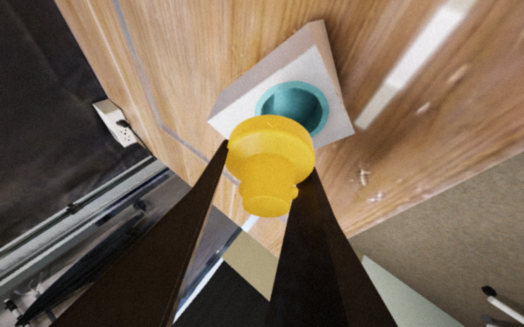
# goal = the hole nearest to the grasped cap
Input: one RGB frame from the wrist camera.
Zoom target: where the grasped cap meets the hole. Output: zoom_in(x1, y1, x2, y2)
zoom_in(180, 10, 490, 320)
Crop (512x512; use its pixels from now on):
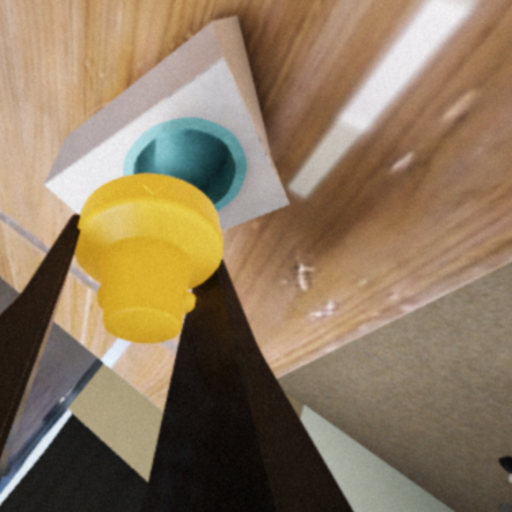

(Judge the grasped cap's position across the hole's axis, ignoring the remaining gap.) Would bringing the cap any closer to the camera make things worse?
Yes

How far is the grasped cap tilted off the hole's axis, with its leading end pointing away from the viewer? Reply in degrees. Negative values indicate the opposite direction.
0

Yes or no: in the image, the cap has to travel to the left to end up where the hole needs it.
No

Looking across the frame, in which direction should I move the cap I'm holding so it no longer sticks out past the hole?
To the right.
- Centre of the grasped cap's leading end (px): (148, 231)
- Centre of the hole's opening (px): (182, 177)
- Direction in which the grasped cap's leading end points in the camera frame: [0.08, -0.77, 0.64]
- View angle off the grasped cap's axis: 46 degrees
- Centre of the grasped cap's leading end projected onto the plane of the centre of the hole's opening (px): (154, 151)
